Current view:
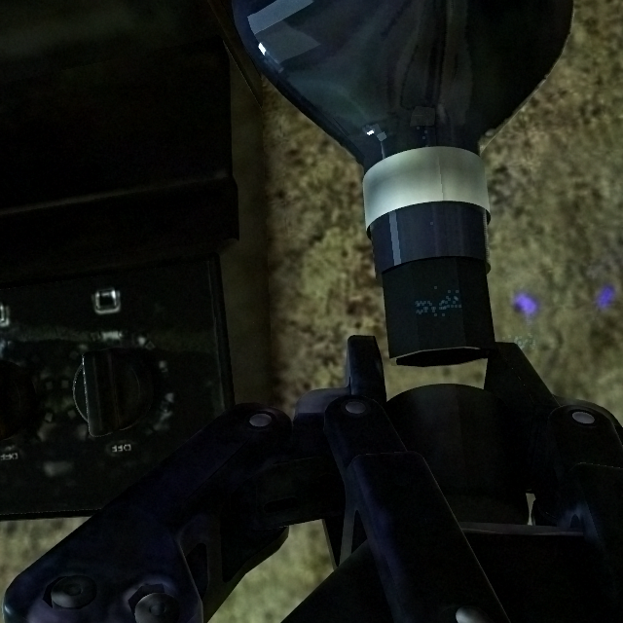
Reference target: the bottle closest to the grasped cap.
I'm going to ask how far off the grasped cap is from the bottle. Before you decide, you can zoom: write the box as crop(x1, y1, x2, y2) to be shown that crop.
crop(340, 260, 620, 540)
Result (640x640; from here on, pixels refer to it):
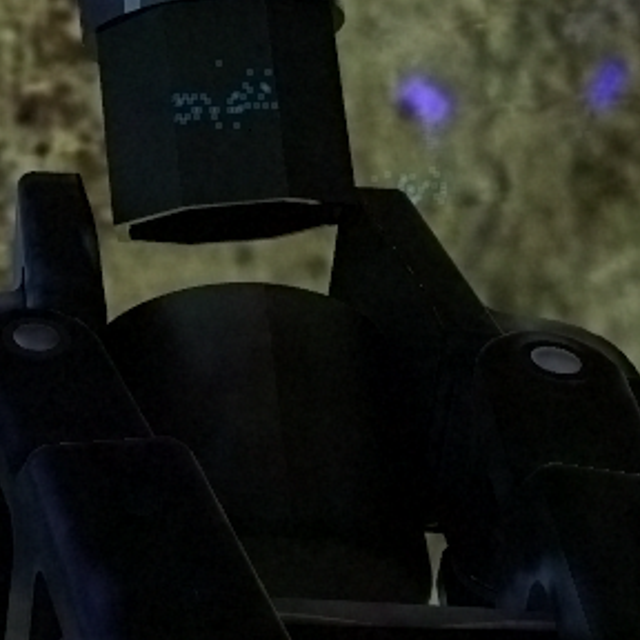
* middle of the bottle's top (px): (232,224)
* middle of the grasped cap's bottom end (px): (232,372)
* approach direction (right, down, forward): [-0.06, -0.96, 0.26]
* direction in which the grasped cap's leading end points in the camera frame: [0.05, -0.73, 0.68]
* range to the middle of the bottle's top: 15.9 cm
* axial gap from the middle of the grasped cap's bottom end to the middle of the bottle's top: 15.6 mm
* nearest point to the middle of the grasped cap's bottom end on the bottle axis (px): (248,371)
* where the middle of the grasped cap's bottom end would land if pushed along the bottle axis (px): (216,226)
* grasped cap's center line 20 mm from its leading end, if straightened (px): (254,572)
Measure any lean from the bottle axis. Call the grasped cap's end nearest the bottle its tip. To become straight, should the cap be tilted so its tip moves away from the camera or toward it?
It should be tilted so its tip moves toward the camera.
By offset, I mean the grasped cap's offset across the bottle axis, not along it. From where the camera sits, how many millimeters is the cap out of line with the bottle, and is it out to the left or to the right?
1.7 mm, to the left
